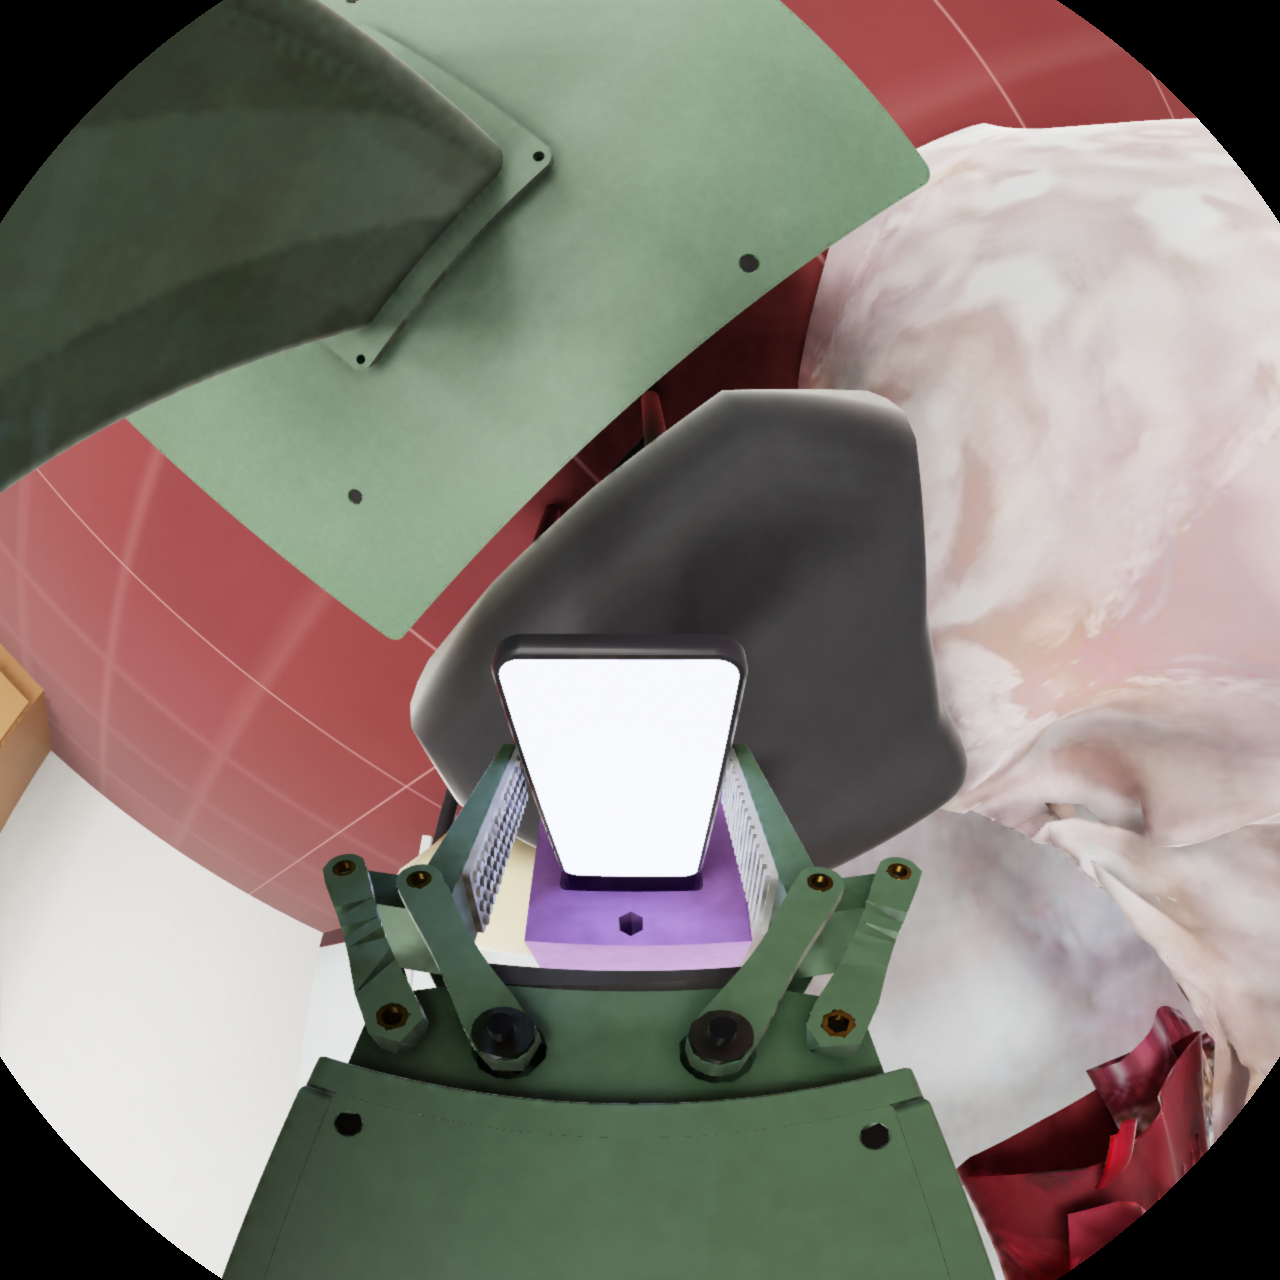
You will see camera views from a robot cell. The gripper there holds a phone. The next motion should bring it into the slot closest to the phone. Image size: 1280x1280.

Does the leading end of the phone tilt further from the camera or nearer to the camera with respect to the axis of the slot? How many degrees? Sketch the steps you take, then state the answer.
If it were straight, the phone would be seen about 27° from end-on
It's seen about 21° from end-on
Its rear end leans 27 - 21 = 6° nearer to the camera, so its leading end points further from the camera
=> 6 degrees further

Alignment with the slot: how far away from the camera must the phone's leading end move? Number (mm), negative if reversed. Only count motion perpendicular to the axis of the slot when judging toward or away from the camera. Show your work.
Leading end at x=631, y=870, slot at x=631, y=880
Gap along the axis ≈ 11.4 mm
Pushed straight in, it lands at x=631, y=880
Its miss has a component of 0.3 px nearer to the camera
Scale that way ≈ 1.66 px/mm
Offset = 0.3 / 1.66 = 0.2 mm
=> 0.2

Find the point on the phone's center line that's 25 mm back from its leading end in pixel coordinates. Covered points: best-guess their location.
x=629, y=852

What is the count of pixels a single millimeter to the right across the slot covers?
1.9

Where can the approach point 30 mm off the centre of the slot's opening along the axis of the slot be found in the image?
x=629, y=853
